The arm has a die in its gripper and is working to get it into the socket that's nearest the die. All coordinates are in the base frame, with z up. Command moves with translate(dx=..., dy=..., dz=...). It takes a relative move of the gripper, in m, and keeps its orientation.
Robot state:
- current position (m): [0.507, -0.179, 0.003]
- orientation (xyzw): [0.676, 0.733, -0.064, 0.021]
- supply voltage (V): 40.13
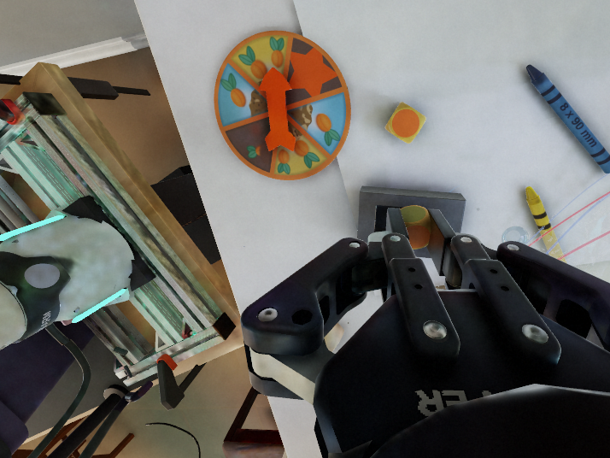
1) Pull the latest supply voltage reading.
40.13 V
